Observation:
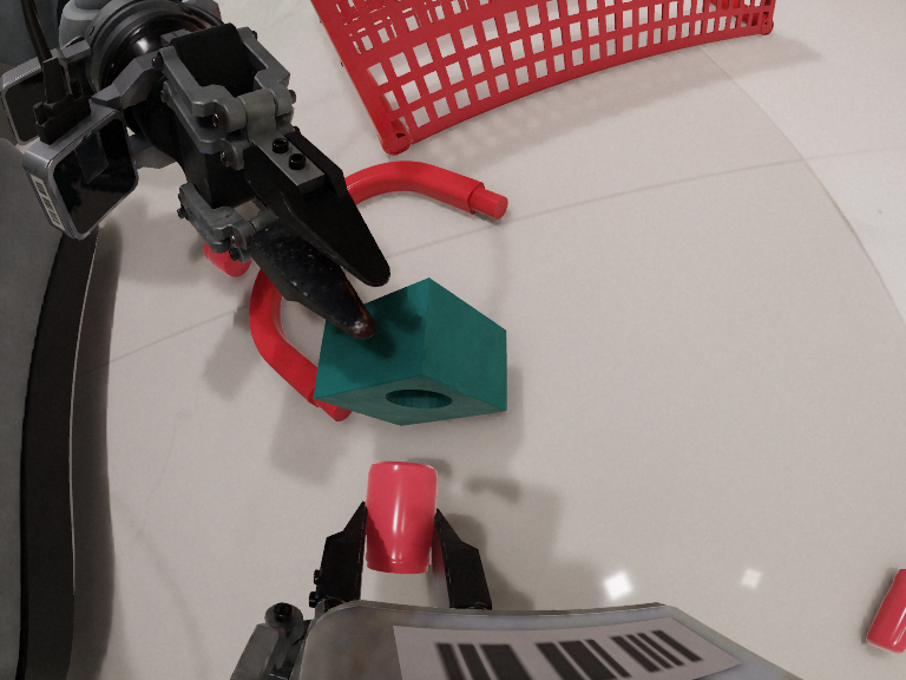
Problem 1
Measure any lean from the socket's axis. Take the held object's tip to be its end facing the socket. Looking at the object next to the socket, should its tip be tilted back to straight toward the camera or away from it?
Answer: Its tip should be tilted back away from the camera.

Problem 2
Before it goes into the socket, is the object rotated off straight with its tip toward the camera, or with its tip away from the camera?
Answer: It's rotated with its tip toward the camera.

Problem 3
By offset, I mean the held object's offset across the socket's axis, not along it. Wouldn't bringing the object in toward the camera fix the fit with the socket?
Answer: No

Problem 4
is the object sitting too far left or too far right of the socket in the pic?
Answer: too far left
